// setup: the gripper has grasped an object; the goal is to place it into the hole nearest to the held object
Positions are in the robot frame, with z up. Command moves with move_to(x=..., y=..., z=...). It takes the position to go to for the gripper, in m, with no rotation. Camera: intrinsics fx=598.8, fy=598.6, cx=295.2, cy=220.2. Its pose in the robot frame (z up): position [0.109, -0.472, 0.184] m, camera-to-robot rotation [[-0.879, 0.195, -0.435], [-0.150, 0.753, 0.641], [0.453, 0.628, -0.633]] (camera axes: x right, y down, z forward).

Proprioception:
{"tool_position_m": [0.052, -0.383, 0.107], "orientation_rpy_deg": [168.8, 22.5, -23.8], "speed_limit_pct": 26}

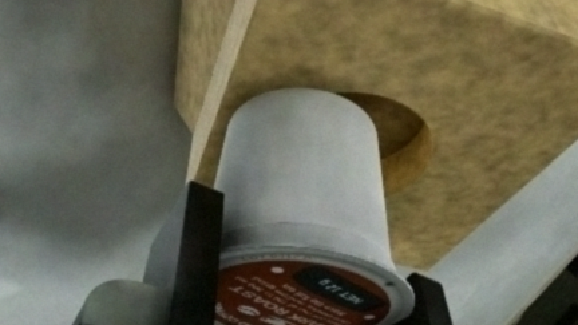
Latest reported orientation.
[168.8, 22.5, -23.8]
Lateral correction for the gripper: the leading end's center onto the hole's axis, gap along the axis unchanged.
move_to(x=0.040, y=-0.377, z=0.111)
